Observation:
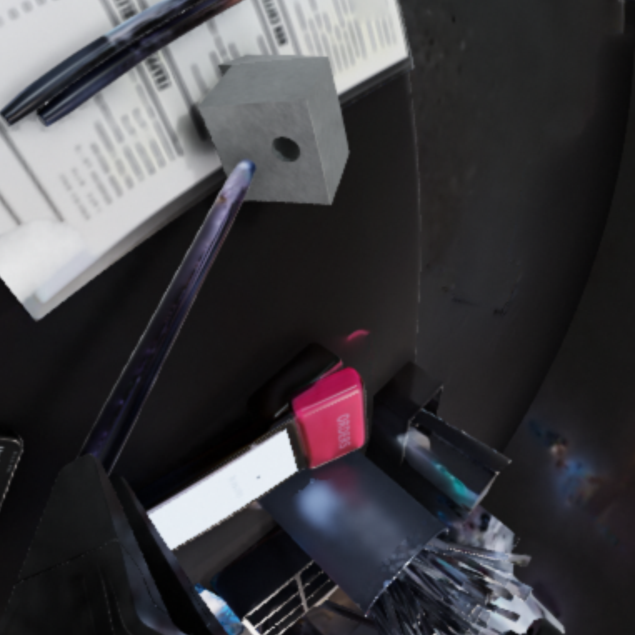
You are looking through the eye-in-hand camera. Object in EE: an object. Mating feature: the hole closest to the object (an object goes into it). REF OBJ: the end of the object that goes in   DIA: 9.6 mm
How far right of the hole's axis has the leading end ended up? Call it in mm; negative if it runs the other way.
-10.4
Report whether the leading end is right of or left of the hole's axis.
Left
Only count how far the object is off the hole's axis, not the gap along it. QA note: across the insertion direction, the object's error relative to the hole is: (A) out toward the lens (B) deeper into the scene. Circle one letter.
B
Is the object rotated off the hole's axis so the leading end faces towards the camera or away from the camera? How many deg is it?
Away, 2 deg
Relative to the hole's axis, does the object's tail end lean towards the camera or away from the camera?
Towards
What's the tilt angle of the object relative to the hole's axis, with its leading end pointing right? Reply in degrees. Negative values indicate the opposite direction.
-2
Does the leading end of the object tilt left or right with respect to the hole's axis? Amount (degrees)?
Left, 2 deg
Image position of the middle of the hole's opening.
(285, 149)
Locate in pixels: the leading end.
(247, 165)
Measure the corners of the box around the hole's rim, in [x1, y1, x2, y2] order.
[270, 136, 300, 162]
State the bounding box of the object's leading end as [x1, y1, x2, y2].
[238, 158, 256, 173]
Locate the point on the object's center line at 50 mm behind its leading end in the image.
(206, 245)
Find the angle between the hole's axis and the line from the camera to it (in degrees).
39 deg
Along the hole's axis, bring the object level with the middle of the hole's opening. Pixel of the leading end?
(252, 156)
